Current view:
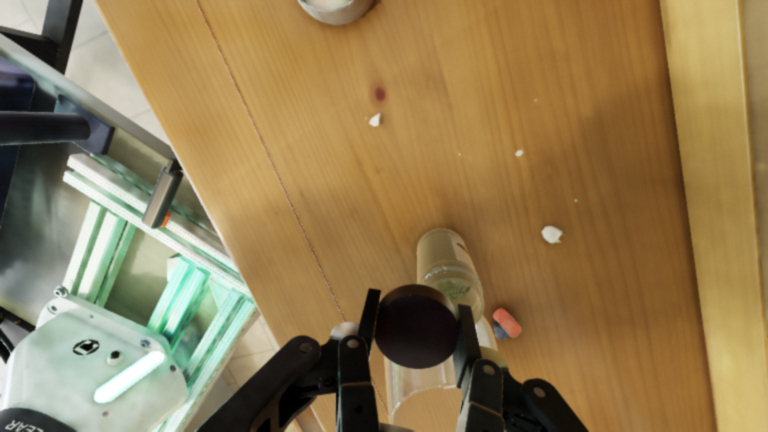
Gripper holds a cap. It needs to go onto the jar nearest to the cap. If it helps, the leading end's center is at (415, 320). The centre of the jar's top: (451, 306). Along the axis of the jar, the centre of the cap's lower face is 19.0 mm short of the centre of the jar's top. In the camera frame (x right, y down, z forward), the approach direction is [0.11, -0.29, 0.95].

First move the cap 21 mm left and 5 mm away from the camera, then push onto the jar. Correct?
Not yet. That move goes the wrong way. Move the cap 21 mm right and 5 mm away from the camera. Then guide it straight on.
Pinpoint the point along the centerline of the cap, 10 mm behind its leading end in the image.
(415, 331)
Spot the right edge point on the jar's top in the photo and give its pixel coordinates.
(484, 304)
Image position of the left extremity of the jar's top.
(419, 307)
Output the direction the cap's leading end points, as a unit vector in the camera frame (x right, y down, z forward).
[0.10, -0.27, 0.96]
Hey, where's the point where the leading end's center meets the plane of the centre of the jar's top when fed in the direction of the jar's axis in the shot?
(415, 300)
